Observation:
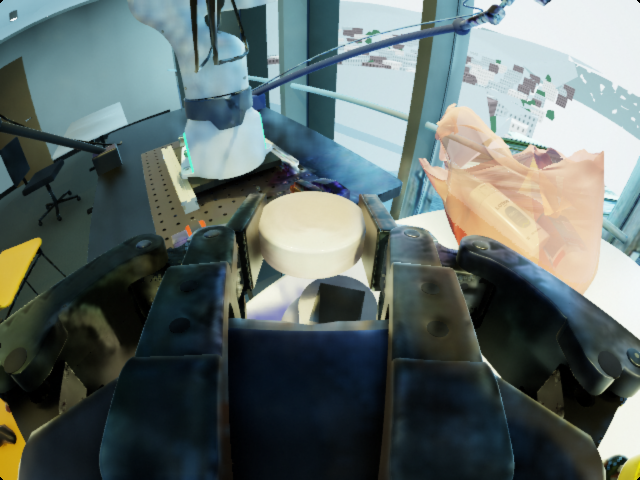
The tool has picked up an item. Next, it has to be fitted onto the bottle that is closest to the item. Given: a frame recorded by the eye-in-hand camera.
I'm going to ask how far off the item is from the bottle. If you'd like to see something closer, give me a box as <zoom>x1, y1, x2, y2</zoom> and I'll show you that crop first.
<zoom>210, 180, 400, 370</zoom>
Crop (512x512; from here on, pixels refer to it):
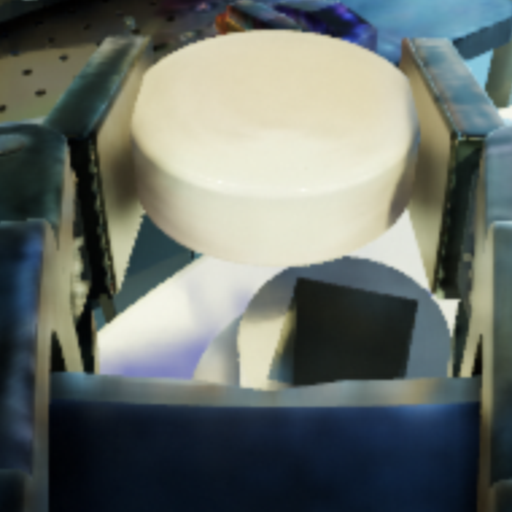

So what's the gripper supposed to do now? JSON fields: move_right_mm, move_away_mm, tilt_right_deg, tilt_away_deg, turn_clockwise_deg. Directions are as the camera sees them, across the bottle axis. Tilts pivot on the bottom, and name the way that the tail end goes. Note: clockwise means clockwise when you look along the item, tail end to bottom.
{"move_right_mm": 12.7, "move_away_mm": -9.6, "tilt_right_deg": 1, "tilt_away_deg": -5, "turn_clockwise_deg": 0}
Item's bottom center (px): (274, 168)
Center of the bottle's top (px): (346, 338)
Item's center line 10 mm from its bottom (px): (274, 110)
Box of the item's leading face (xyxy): [134, 93, 413, 270]
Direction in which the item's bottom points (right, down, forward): [-0.03, 0.79, 0.61]

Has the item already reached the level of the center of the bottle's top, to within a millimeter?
No
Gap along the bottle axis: 27.5 mm
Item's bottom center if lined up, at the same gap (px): (362, 224)
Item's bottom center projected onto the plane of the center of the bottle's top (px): (273, 285)
